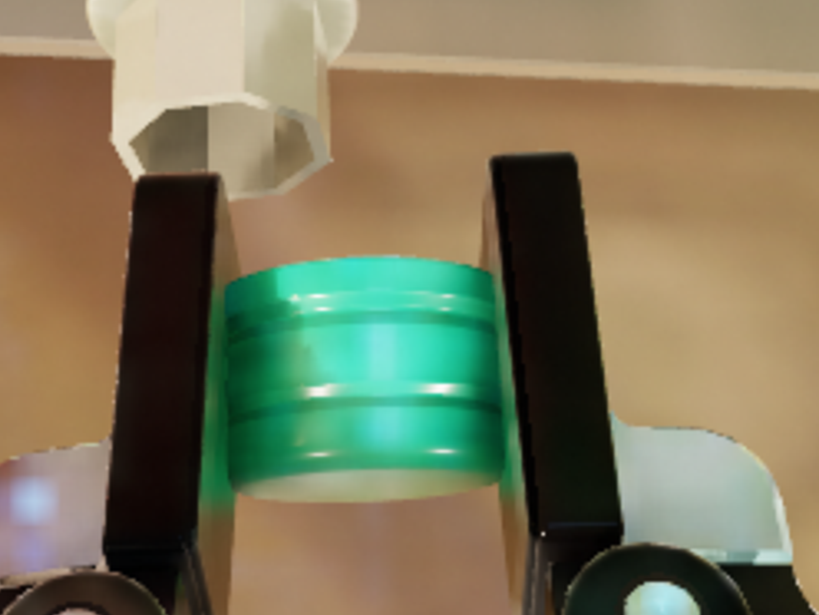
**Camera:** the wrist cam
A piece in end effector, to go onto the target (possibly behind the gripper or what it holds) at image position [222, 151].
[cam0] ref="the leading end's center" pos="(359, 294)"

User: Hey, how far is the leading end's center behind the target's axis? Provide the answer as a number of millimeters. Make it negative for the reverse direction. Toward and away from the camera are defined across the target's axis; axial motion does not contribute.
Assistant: -2

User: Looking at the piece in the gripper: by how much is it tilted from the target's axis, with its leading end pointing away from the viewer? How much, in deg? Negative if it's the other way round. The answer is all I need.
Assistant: -10

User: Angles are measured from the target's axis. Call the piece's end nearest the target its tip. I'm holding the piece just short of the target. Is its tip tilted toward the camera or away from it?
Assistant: Toward the camera.

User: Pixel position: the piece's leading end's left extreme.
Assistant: (212, 299)

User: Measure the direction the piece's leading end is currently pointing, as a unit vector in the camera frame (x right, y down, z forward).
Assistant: [-0.04, -0.97, 0.26]

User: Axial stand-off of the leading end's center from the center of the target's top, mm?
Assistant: 16 mm

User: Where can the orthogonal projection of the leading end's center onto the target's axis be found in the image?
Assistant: (222, 307)

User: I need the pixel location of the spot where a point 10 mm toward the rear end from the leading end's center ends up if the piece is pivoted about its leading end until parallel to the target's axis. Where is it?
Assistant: (363, 402)

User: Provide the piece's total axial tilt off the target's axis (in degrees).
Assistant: 10
